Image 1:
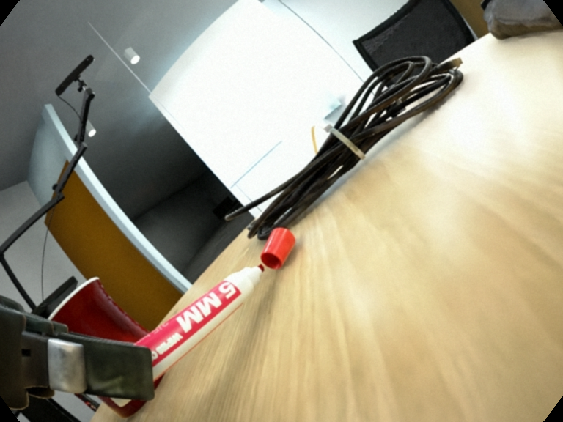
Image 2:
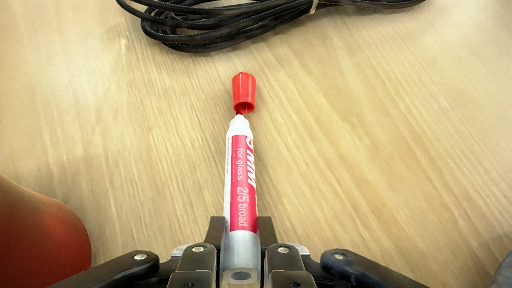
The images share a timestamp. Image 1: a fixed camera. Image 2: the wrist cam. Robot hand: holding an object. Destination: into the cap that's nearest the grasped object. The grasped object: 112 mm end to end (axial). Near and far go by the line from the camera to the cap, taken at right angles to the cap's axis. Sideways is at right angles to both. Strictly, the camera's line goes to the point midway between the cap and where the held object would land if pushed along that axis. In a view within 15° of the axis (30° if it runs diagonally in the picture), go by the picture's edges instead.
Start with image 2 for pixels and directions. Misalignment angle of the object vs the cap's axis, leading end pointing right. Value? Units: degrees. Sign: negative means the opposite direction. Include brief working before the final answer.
Leading end at (238, 111)
50 mm back along its center line: (238, 167)
If it were straight, that would be at (238, 179)
The difference has a component of 0.5 px right
At about 1.7 px/mm, that's 0.5 / 1.7 = 0.3 mm
Its tail end leans asin(0.3 / 50) = 0° that way
Answer: 0
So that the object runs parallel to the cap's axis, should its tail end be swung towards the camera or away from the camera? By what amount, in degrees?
Away, 16 degrees
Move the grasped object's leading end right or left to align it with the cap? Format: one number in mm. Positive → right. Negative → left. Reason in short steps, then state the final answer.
Leading end at (238, 111), cap at (244, 107)
Gap along the axis ≈ 4.0 mm
Pushed straight in, it lands at (238, 106)
Its miss has a component of 5.8 px left
Scale that way ≈ 1.46 px/mm
Offset = 5.8 / 1.46 = 4.0 mm
Answer: 4.0
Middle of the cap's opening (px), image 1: (270, 261)
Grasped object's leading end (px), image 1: (262, 265)
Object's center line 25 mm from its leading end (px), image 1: (237, 287)
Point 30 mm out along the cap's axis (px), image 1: (250, 297)
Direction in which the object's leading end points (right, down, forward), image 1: [0.52, -0.32, 0.79]
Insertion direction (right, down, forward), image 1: [0.35, -0.53, 0.77]
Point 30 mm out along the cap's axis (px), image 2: (244, 146)
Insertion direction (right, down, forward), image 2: [-0.03, -0.87, 0.48]
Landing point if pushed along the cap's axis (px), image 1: (265, 261)
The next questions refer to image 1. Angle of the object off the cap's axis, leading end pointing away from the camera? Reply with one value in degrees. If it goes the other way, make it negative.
6
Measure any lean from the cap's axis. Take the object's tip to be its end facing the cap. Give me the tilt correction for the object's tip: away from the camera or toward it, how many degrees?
Toward the camera, 6°
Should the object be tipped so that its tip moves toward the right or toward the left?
Its tip should move toward the left.
